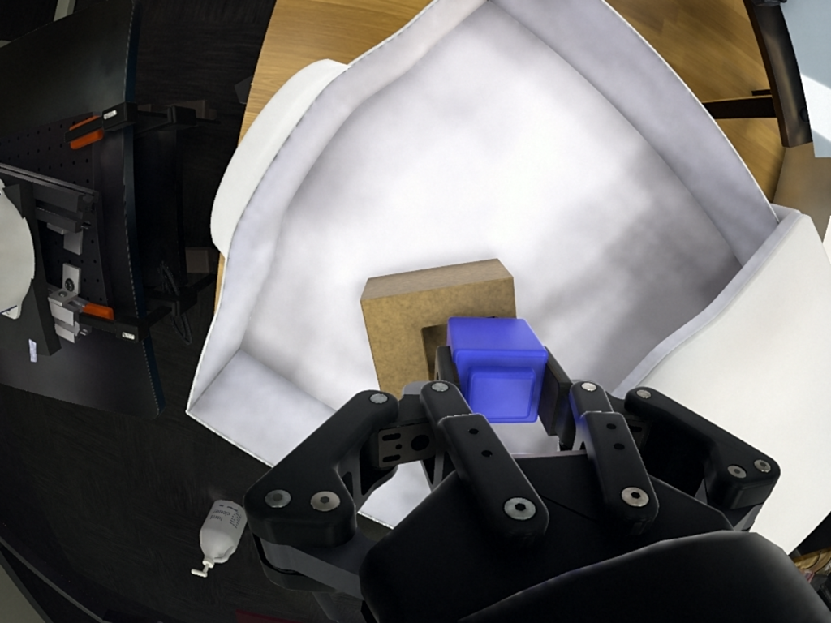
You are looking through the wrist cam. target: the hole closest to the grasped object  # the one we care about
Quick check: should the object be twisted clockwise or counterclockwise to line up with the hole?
counterclockwise

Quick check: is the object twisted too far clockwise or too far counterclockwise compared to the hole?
clockwise

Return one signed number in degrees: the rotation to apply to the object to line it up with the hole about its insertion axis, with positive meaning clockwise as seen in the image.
-10

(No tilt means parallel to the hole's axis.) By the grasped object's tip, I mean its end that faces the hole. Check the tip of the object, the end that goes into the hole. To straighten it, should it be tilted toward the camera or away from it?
Toward the camera

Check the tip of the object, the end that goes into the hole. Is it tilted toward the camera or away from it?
Away from it

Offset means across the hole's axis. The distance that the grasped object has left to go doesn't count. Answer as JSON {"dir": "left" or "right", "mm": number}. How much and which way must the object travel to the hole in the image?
{"dir": "left", "mm": 10.0}
